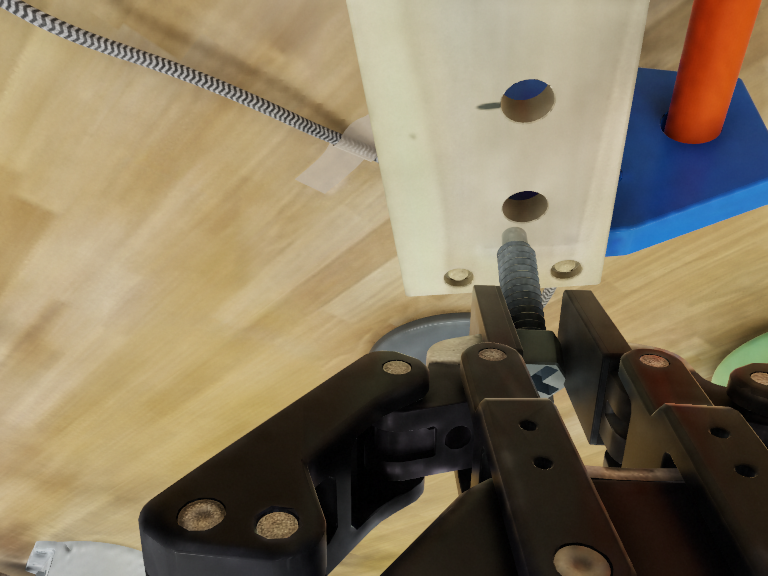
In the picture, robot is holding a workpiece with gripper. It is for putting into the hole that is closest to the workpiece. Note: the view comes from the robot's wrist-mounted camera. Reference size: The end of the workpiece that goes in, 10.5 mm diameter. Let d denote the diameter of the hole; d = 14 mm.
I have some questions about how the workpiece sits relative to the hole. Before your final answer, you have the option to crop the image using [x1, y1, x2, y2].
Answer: [340, 130, 580, 370]
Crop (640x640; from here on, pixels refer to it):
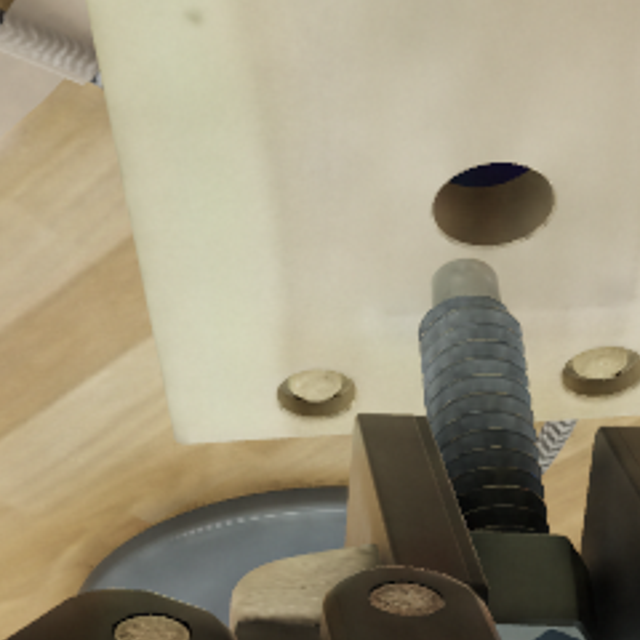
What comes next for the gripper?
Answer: Swing the workpiece's back end 3 degrees further from the camera, pivoting on its leading end. Shift the workpiece 4.3 mm to the right and 3.9 mm further from the camera. Then guide it straight in.
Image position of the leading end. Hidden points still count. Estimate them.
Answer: (463, 279)
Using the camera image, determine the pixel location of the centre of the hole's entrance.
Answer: (493, 207)
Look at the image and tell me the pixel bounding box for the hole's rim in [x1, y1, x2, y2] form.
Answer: [433, 164, 554, 247]
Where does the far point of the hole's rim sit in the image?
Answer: (498, 247)
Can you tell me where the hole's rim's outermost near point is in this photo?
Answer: (488, 164)
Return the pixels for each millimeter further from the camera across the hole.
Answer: 5.9
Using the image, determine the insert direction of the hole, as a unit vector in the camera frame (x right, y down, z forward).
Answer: [0.03, -0.80, 0.61]
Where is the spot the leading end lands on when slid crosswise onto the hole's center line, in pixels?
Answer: (505, 296)
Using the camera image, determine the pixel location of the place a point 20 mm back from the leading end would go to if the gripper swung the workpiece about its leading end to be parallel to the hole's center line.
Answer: (480, 422)
